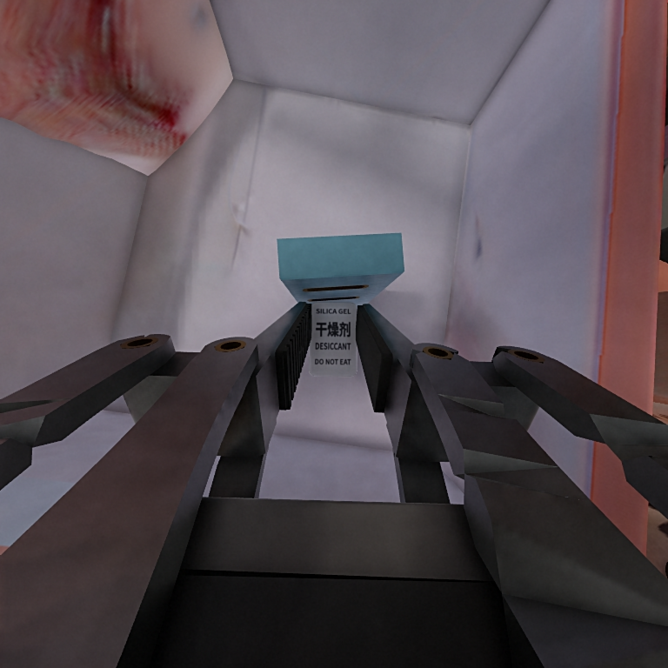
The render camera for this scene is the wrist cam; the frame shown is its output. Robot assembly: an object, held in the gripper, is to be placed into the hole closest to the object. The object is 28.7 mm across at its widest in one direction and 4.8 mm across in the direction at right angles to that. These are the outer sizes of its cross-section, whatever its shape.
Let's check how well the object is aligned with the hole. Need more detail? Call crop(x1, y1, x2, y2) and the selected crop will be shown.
crop(290, 260, 410, 380)
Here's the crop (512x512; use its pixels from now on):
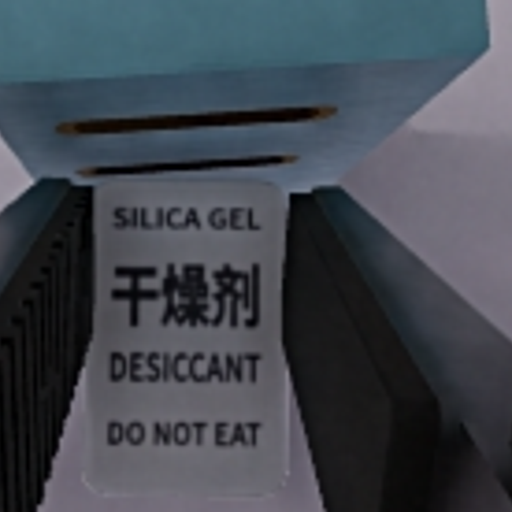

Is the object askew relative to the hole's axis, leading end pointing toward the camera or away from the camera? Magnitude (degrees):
away, 7 degrees

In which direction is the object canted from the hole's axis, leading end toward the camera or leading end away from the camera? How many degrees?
away, 7 degrees

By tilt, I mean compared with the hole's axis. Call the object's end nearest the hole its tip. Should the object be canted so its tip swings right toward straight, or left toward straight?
Left

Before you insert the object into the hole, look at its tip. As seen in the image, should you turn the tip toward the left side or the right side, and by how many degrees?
The left side, 5 degrees

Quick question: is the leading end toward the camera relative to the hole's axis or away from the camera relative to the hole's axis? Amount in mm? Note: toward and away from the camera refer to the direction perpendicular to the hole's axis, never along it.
Unclear from this view: probably between 16.0 mm toward and 4.0 mm toward. I'd look again from closer, or from another side.

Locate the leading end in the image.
(187, 178)

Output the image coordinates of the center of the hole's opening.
(187, 166)

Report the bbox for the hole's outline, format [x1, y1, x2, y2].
[88, 157, 285, 175]

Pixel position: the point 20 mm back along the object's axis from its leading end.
(186, 315)

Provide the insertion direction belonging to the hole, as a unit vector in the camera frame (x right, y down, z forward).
[-0.07, -1.00, 0.02]

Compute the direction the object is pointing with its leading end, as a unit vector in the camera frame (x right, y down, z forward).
[0.01, -0.99, 0.14]

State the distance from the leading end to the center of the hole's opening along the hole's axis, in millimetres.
2.9 mm

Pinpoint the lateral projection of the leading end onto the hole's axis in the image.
(189, 185)

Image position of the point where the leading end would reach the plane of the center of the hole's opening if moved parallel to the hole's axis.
(186, 158)

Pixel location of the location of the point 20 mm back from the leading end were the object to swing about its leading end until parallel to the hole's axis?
(198, 316)
